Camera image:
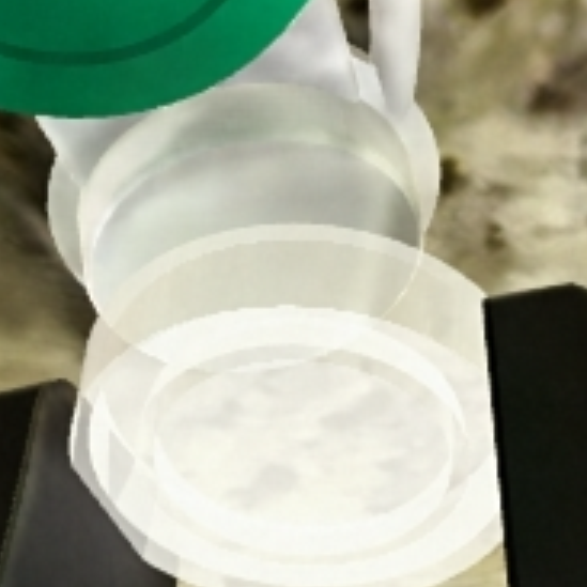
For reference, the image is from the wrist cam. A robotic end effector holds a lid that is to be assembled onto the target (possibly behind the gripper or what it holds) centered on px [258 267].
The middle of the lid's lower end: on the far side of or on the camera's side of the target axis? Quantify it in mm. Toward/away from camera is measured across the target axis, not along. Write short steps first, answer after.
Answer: Leading end at x=307, y=402, target at x=258, y=267
Gap along the axis ≈ 12.4 mm
Pushed straight on, it lands at x=284, y=284
Its miss has a component of 21.1 px away from the camera
Scale that way ≈ 9.17 px/mm
Offset = 21.1 / 9.17 = 2.3 mm
Answer: Far side, 2.3 mm
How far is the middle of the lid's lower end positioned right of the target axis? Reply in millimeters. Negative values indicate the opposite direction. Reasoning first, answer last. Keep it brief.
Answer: Leading end at x=307, y=402, target at x=258, y=267
Gap along the axis ≈ 12.4 mm
Pushed straight on, it lands at x=284, y=284
Its miss has a component of 23.0 px right
Scale that way ≈ 12.58 px/mm
Offset = 23.0 / 12.58 = 1.8 mm
Answer: 1.8
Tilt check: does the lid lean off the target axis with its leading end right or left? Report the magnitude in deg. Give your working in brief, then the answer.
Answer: Leading end at x=307, y=402
10 mm back along its center line: x=300, y=511
If it were straight, that would be at x=329, y=517
The difference has a component of 27.9 px left
At about 15.08 px/mm, that's 27.9 / 15.08 = 1.9 mm
Its back end leans asin(1.9 / 10) = 11° that way, so its leading end points right
Answer: Right, 11 degrees
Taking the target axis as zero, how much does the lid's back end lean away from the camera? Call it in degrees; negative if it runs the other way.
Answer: -6
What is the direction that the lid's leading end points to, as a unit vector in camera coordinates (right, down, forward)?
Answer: [0.02, -0.73, 0.68]
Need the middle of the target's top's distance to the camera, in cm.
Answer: 7.8 cm
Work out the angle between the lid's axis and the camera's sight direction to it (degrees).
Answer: 46 degrees
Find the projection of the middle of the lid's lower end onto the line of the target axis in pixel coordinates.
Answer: x=278, y=387
